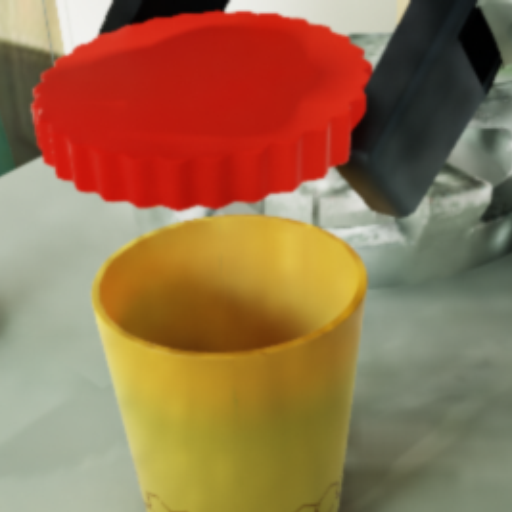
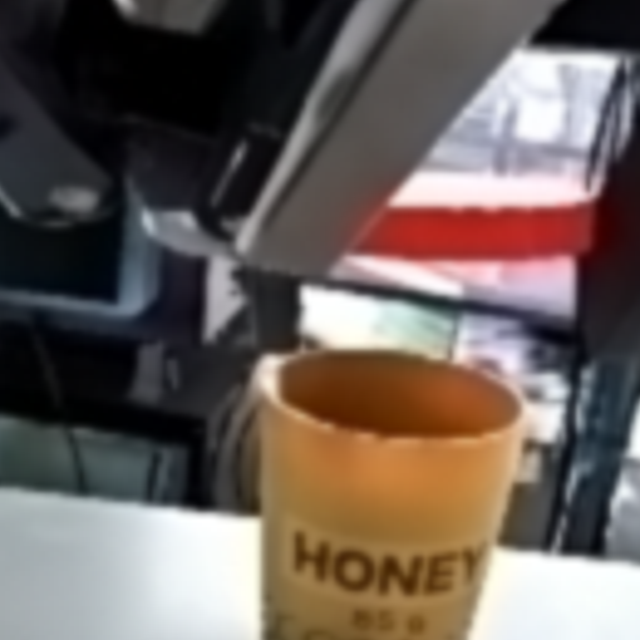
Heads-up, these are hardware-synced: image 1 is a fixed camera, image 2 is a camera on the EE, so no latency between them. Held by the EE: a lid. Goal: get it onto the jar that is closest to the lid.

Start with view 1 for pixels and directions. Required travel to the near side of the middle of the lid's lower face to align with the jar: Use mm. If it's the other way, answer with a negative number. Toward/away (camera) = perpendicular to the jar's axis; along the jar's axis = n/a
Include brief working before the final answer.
View 1: leading end at (200, 122), jar at (225, 276)
View 2: leading end at (435, 236), jar at (395, 388)
Let g be the gap along the axis, d the offset away from view 1's camera, and s the offset to the right in view 1
s ≈ -2.1 mm
In view 1 it looks 23.9 mm out along the axis: 0.86 g + 0.51 d = 23.9
In view 2 it looks 24.7 mm out along the axis: 0.94 g - 0.21 d - 0.26 s = 24.7
Solving: g = 26.3 mm, d = 2.6 mm
Final answer: 2.6

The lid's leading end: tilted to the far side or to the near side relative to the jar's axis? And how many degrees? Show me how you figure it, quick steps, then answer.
If it were straight, the lid would be seen about 69° from end-on
It's seen about 62° from end-on
Its back end leans 69 - 62 = 7° to the near side, so its leading end points to the far side
Final answer: Far side, 7 degrees

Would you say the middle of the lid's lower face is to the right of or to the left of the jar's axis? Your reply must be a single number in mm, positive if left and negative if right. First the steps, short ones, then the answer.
Leading end at (200, 122), jar at (225, 276)
Gap along the axis ≈ 26.2 mm
Pushed straight on, it lands at (212, 269)
Its miss has a component of 12.6 px left
Scale that way ≈ 6.05 px/mm
Offset = 12.6 / 6.05 = 2.1 mm
Final answer: 2.1

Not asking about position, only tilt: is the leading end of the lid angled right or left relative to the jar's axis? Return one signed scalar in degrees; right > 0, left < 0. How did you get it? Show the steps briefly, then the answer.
Leading end at (200, 122)
10 mm back along its center line: (196, 60)
If it were straight, that would be at (194, 58)
The difference has a component of 1.5 px right
At about 6.86 px/mm, that's 1.5 / 6.86 = 0.2 mm
Its back end leans asin(0.2 / 10) = 1° that way, so its leading end points left
Final answer: -1
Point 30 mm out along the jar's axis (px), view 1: (212, 103)
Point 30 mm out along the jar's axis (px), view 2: (416, 209)
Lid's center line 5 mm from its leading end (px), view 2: (435, 204)
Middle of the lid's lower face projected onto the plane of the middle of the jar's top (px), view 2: (415, 391)

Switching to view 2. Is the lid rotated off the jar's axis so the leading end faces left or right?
Right

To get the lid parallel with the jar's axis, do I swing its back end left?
No
